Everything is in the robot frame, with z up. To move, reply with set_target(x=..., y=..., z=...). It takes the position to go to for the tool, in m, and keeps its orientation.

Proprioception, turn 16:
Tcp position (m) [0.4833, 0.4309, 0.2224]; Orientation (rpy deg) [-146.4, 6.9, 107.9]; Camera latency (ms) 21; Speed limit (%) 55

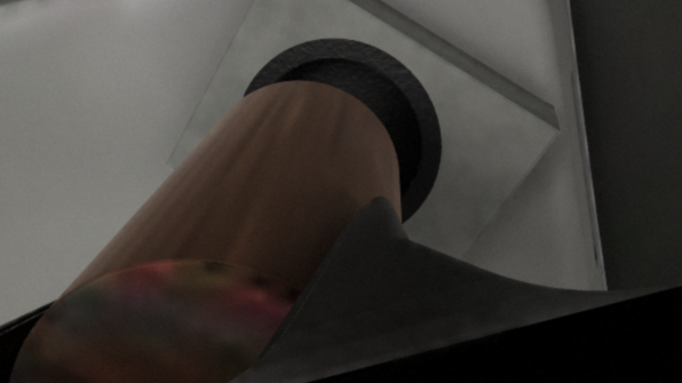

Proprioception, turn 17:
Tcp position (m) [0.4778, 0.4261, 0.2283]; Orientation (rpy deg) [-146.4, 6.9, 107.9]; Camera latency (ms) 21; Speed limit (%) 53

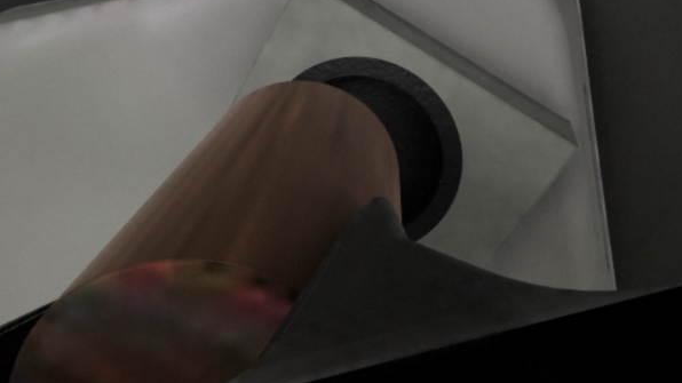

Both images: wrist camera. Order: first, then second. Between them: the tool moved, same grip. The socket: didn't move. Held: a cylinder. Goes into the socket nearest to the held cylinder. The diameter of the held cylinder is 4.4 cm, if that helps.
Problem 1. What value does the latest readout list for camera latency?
21 ms

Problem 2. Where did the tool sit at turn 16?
[0.4833, 0.4309, 0.2224]

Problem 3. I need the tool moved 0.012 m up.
set_target(x=0.4778, y=0.4261, z=0.2403)
